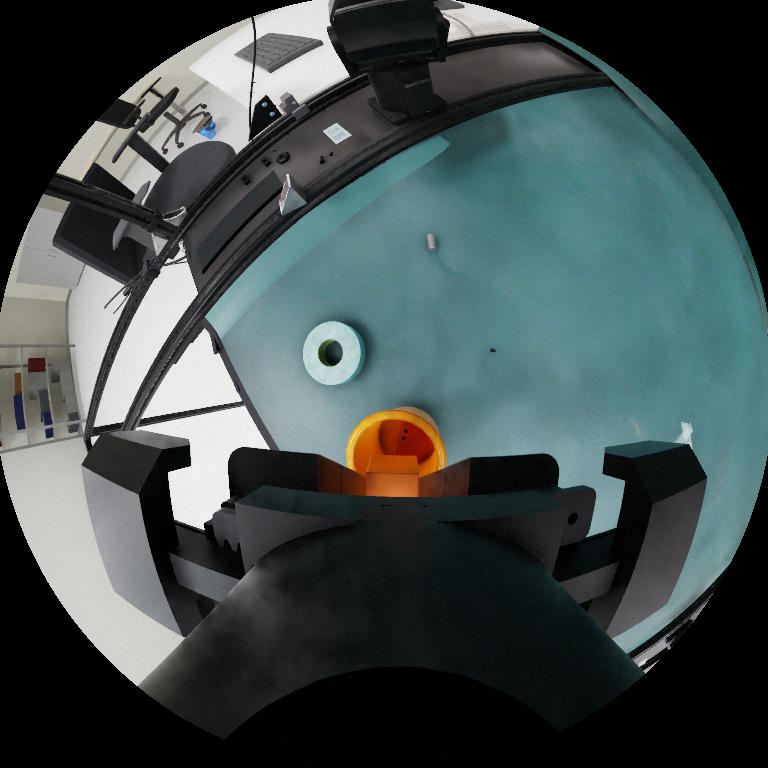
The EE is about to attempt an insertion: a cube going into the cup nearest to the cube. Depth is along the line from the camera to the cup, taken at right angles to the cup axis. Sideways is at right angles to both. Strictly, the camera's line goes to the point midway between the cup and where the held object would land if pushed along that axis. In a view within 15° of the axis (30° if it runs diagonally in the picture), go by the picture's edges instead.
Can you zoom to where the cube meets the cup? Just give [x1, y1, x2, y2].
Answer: [320, 390, 480, 550]
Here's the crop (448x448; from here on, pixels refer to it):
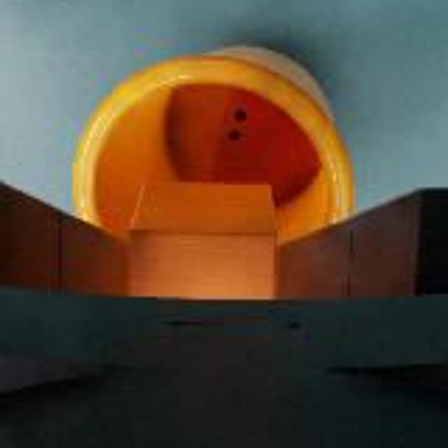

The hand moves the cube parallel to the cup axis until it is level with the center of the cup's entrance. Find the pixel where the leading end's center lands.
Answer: (207, 234)

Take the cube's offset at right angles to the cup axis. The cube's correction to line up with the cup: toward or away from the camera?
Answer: Toward

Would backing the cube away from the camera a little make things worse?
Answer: Yes

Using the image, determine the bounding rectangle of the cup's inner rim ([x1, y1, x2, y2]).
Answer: [91, 79, 331, 308]

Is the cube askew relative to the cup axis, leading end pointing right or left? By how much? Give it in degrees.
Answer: Left, 9 deg

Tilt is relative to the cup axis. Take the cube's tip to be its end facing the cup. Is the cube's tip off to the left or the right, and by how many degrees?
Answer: The left, 9°

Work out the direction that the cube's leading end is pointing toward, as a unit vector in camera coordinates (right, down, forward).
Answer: [0.06, -0.09, 0.99]

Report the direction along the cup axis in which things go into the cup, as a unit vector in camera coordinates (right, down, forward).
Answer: [0.22, -0.06, 0.97]

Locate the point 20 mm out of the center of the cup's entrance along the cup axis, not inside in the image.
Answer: (186, 236)

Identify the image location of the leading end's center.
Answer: (205, 238)

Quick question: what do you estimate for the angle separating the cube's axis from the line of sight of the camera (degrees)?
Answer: 24 deg

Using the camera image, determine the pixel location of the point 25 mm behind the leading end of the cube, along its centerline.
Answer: (202, 296)

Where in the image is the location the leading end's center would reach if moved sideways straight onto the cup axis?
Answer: (205, 203)

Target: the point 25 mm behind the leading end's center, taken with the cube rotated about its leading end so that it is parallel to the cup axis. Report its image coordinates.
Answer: (178, 291)

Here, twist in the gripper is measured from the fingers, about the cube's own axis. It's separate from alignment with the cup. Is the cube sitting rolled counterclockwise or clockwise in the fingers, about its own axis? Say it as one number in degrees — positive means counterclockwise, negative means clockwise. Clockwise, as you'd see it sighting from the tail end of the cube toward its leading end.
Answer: +1

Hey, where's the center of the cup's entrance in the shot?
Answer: (207, 200)
